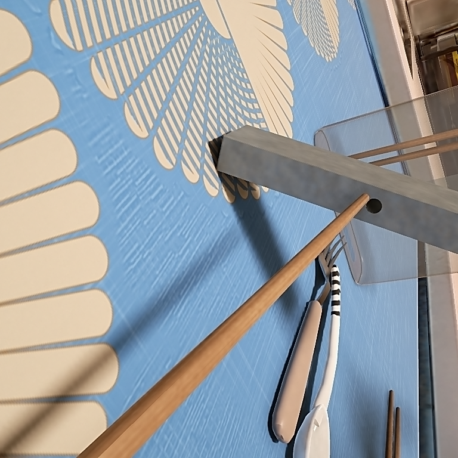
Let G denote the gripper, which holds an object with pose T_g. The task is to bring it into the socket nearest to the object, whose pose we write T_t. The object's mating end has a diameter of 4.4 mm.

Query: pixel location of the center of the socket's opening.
(373, 206)

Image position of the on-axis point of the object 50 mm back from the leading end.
(318, 244)

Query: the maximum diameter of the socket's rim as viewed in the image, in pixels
16 px

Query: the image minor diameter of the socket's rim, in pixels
15 px

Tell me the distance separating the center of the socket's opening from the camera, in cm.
22.2 cm

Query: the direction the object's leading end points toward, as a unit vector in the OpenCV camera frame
[0.54, -0.38, 0.76]

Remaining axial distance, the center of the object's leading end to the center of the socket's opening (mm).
4.2 mm

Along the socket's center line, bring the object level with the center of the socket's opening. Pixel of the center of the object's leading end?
(367, 193)

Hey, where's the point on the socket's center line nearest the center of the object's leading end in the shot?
(372, 209)

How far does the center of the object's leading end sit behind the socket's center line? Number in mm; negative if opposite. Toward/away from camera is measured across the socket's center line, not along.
-4.0

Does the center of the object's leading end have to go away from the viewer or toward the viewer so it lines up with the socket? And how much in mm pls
away, 4.0 mm

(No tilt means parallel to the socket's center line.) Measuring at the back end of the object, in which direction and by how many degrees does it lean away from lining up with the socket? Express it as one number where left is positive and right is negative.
+9°

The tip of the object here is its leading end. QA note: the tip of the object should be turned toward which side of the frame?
Left

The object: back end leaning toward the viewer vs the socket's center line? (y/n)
no

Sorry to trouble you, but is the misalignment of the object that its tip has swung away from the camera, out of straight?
No
